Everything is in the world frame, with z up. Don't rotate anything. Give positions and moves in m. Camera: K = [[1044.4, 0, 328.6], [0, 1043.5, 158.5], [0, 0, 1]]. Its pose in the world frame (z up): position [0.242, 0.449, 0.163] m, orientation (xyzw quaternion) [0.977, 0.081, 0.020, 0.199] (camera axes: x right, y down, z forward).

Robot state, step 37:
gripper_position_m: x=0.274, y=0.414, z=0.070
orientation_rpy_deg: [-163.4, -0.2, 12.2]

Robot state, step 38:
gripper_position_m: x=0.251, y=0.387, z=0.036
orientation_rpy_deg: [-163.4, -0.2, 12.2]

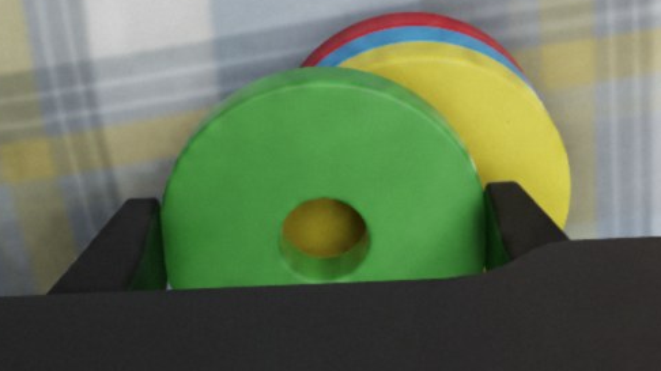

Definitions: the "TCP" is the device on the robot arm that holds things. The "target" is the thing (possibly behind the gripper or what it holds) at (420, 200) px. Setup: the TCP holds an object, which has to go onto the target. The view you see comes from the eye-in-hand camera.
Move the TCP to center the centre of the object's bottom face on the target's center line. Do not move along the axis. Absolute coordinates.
x=0.265, y=0.389, z=0.036
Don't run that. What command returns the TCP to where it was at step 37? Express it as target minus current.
x=0.023, y=0.027, z=0.034
